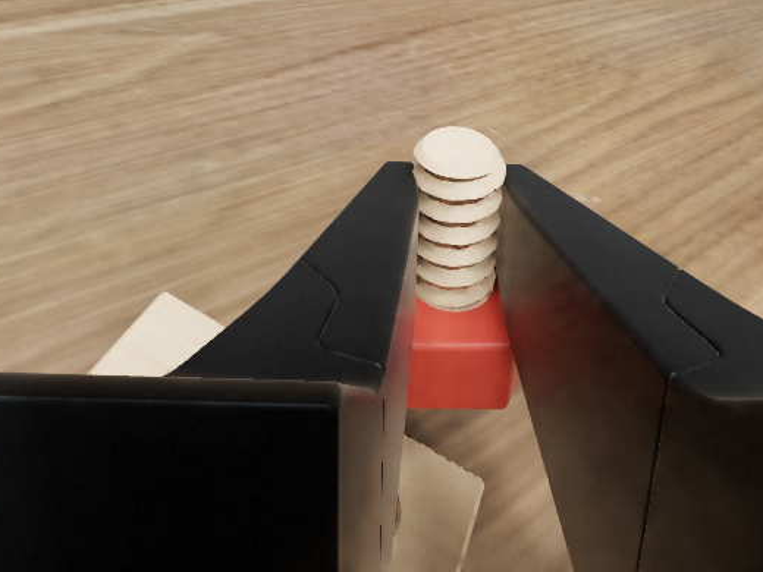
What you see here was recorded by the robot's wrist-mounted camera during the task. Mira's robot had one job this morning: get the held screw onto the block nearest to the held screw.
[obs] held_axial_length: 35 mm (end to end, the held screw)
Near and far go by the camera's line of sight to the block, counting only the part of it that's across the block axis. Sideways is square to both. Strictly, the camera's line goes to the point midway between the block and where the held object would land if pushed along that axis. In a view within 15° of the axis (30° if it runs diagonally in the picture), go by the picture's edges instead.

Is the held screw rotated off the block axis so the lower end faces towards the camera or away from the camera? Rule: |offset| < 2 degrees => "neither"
neither

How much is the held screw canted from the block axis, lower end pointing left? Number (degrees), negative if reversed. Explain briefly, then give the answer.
Lower end at (446, 340)
30 mm back along its center line: (458, 177)
If it were straight, that would be at (512, 198)
The difference has a component of 57.2 px left
At about 7.7 px/mm, that's 57.2 / 7.7 = 7.4 mm
Its top leans asin(7.4 / 30) = 14° that way, so its lower end points right
Answer: -14

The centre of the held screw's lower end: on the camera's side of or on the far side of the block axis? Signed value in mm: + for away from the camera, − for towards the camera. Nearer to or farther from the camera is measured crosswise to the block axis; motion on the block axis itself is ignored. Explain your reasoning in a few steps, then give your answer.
Lower end at (446, 340), block at (274, 448)
Gap along the axis ≈ 15.3 mm
Pushed straight on, it lands at (419, 399)
Its miss has a component of 110.1 px away from the camera
Scale that way ≈ 6.13 px/mm
Offset = 110.1 / 6.13 = 18.0 mm
Answer: +18.0

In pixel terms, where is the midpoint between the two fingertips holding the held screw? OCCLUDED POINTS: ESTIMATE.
(442, 197)
